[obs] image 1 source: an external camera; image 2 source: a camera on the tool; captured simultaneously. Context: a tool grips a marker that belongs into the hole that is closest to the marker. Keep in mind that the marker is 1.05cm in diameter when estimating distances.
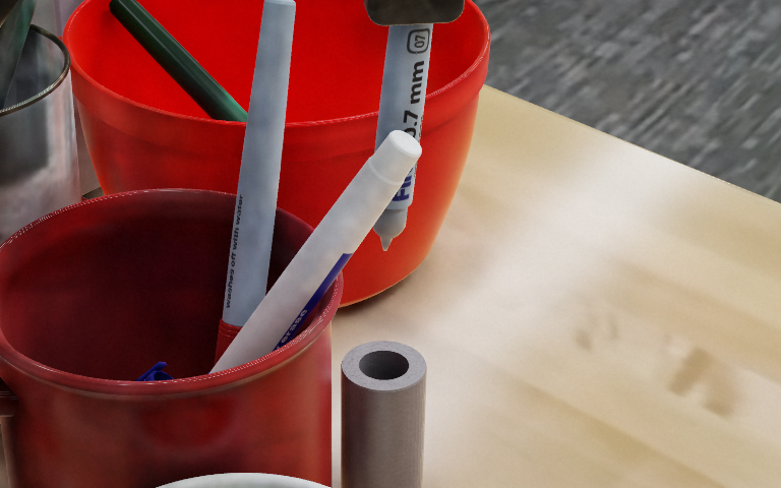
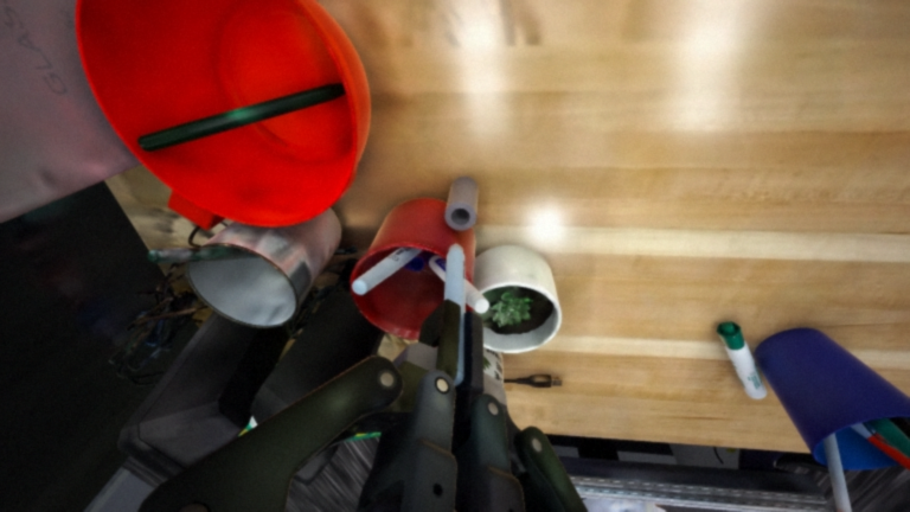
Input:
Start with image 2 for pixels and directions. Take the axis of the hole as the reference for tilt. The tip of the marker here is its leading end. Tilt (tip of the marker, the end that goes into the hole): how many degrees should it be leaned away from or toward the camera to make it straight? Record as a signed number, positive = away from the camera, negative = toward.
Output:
-3°
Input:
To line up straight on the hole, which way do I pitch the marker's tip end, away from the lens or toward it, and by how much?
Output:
Toward the lens, 3°
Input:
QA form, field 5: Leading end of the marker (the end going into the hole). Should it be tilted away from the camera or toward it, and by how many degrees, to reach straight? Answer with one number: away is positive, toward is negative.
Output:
-3°
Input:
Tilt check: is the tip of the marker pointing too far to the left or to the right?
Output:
left
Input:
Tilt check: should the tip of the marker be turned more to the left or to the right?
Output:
right
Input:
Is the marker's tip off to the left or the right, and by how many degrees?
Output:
The left, 4°
